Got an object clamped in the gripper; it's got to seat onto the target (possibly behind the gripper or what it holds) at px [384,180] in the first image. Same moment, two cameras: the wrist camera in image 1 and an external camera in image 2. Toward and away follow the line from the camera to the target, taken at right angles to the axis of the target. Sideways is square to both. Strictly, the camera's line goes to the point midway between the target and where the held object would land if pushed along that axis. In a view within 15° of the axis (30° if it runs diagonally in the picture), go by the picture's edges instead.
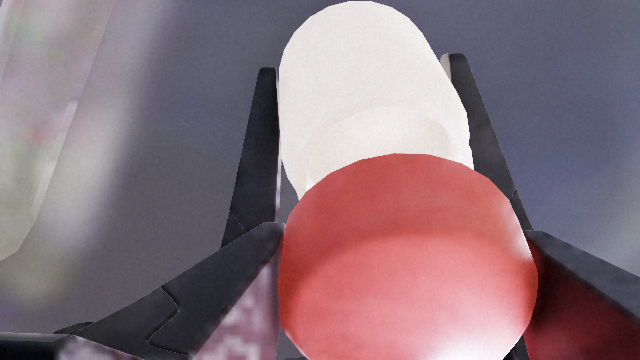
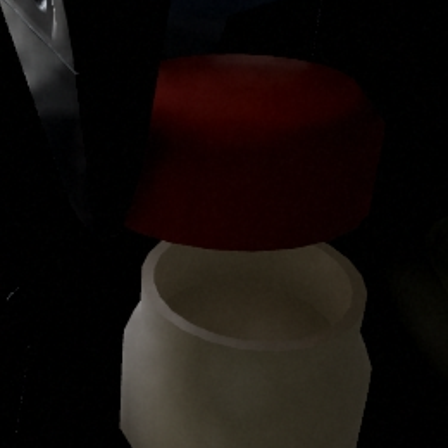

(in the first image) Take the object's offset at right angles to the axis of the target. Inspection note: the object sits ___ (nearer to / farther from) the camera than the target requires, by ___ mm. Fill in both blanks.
Farther from, 7.3 mm
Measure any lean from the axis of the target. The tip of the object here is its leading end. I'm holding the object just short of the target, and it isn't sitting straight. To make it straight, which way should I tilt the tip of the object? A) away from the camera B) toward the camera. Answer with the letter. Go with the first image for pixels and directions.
A
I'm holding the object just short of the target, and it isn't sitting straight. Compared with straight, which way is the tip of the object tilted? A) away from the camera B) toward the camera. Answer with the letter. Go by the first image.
B
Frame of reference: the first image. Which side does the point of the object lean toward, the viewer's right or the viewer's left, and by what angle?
The viewer's right, 6°
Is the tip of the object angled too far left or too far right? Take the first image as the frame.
Too far right
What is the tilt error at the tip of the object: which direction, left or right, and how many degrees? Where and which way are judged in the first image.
Right, 6°
